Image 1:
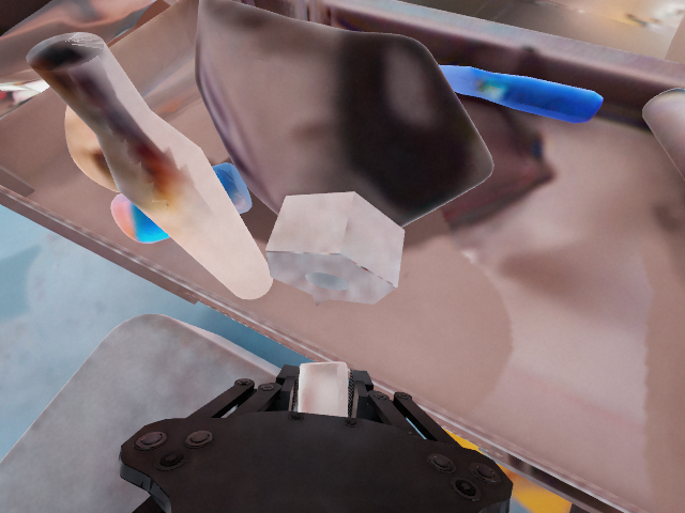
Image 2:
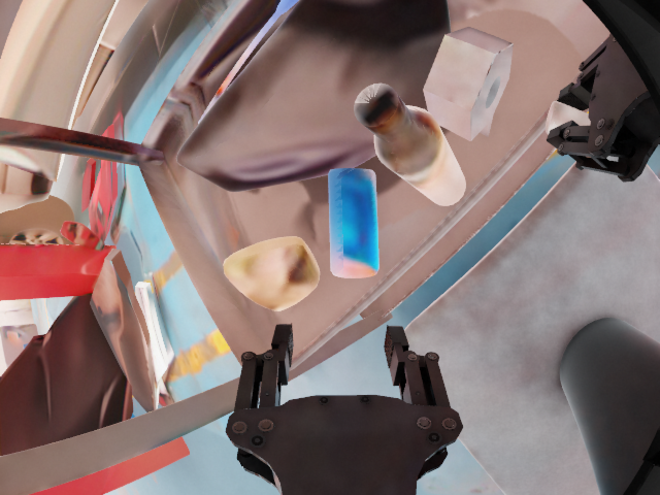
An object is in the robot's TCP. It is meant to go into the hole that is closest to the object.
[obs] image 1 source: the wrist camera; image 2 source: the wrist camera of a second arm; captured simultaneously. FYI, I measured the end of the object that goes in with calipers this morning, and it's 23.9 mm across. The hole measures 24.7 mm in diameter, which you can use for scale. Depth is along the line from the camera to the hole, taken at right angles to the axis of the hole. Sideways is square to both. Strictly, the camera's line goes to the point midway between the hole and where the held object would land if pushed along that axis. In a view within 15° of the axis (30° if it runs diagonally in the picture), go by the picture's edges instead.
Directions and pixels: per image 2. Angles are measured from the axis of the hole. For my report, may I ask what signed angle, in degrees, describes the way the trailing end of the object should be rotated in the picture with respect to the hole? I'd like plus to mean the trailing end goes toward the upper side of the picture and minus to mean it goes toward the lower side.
-10°

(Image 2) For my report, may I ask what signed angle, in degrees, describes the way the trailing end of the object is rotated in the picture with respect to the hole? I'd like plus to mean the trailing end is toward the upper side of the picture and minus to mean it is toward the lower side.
+10°

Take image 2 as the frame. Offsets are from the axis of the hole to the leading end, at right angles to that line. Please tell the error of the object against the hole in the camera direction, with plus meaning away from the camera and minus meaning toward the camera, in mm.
+9 mm

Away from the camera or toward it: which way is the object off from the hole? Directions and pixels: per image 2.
away

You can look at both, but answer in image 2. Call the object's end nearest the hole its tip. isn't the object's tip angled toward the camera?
yes

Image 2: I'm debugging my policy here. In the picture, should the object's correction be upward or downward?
Downward

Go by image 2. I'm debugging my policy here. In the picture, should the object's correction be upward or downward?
Downward

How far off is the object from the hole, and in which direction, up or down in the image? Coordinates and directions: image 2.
4 mm up
